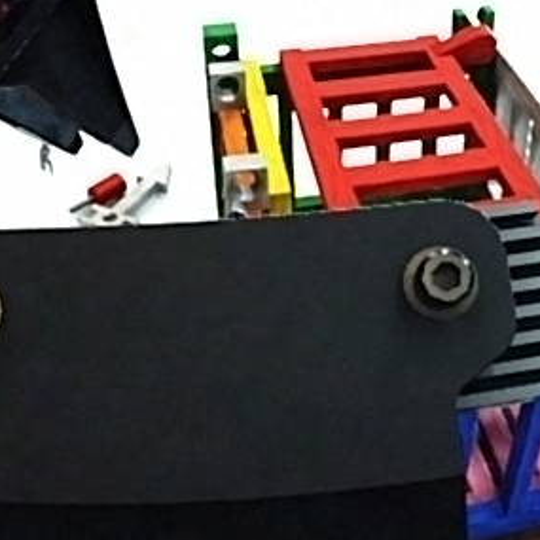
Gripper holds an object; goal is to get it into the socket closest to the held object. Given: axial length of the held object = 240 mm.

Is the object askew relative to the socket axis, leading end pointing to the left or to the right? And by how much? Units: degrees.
Can't tell exactly from this view: probably between 17 deg left and 13 deg right. I'd look again from closer, or from another side.

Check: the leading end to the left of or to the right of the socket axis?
left

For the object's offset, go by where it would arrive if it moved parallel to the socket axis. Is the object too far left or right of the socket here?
left

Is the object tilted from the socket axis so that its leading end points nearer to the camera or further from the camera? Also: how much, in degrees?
Unclear from this view: probably between 32 deg nearer and 1 deg nearer. I'd look again from closer, or from another side.

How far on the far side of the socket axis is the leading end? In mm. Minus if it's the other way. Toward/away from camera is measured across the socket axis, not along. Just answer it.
4.1

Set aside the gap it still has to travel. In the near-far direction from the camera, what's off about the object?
It's too far from the camera.

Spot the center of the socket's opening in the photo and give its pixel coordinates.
(247, 186)

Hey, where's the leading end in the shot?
(236, 205)

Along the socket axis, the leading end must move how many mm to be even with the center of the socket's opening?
3.7 mm

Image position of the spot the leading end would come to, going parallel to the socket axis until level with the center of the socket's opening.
(235, 198)

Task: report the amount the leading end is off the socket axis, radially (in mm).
6.1 mm
